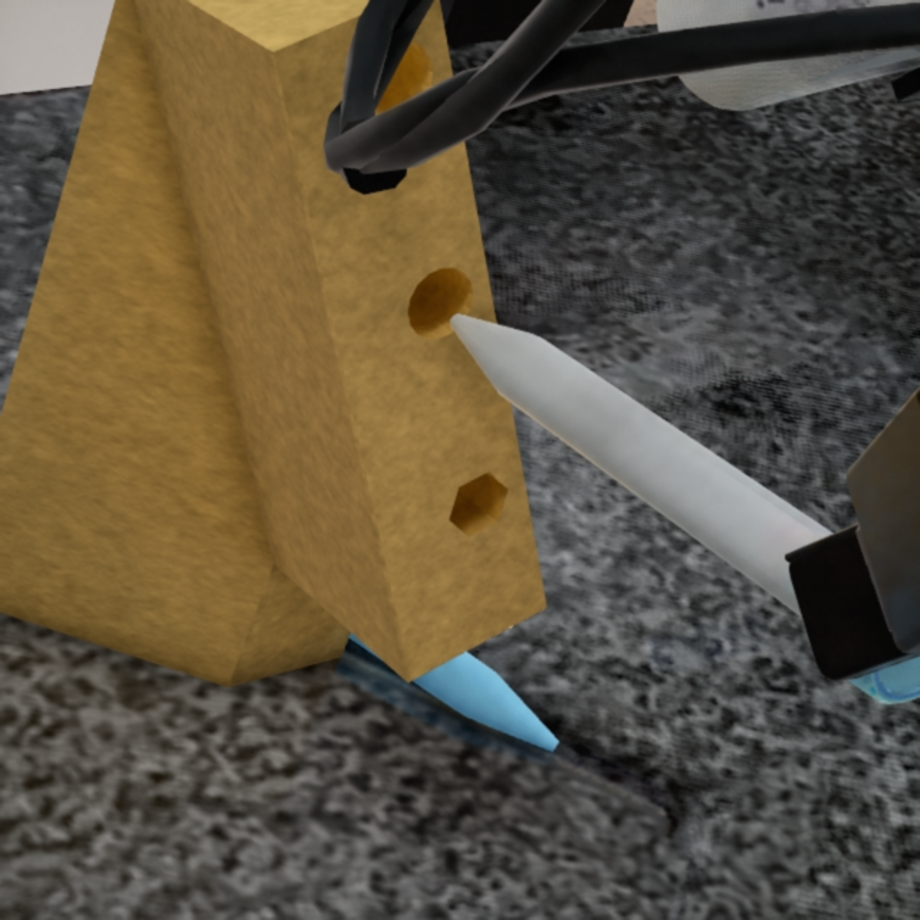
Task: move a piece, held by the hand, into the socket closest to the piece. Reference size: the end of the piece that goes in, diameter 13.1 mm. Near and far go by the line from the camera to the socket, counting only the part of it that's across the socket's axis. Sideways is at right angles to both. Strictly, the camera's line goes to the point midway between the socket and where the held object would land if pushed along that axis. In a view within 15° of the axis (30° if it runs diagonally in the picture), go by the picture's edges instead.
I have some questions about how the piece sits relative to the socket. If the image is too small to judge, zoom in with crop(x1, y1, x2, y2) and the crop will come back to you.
crop(330, 220, 570, 460)
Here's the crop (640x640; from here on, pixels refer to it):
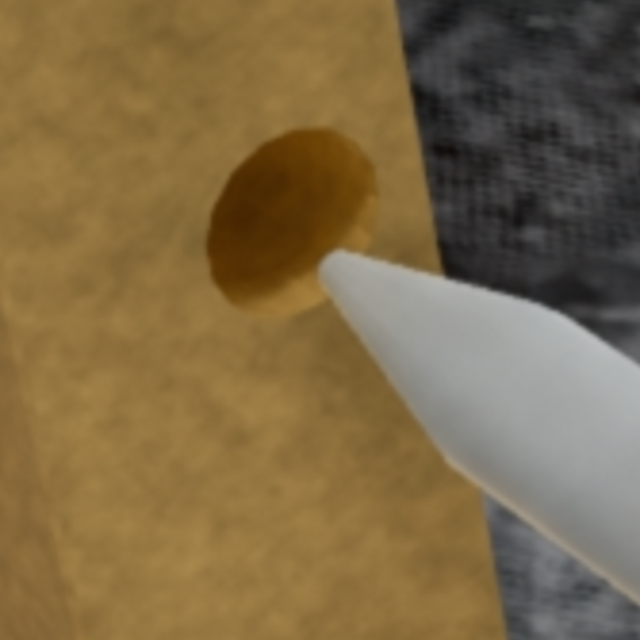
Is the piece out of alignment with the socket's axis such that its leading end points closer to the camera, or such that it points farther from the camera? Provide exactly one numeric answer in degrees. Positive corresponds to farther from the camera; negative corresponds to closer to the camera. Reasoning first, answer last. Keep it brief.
If it were straight, the piece would be seen about 41° from end-on
It's seen about 42° from end-on
Its rear end leans 42 - 41 = 1° farther from the camera, so its leading end points closer to the camera
Answer: -1
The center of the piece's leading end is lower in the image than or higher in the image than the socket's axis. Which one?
Lower
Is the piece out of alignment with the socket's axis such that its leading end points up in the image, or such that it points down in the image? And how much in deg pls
1° up
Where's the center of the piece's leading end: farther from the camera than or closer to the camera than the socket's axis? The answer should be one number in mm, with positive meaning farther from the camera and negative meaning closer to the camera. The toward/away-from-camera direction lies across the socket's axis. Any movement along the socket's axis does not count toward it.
1.9
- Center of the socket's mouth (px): [293, 223]
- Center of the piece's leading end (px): [335, 269]
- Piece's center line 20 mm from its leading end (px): [490, 378]
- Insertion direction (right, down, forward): [-0.54, -0.41, 0.74]
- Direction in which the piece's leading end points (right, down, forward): [-0.55, -0.42, 0.72]
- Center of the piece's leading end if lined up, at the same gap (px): [326, 245]
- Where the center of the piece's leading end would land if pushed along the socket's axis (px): [301, 246]
